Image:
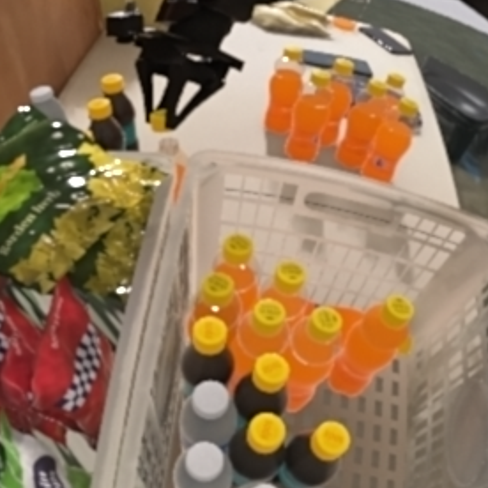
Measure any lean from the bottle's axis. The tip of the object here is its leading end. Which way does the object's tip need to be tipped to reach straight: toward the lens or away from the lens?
Away from the lens, by 12°.

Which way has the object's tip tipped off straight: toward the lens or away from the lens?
Toward the lens, by 12°.

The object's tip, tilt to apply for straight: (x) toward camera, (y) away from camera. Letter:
y

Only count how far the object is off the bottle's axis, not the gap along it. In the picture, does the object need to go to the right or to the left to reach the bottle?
It needs to go to the right.

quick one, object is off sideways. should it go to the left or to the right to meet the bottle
to the right

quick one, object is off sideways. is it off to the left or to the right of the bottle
to the left
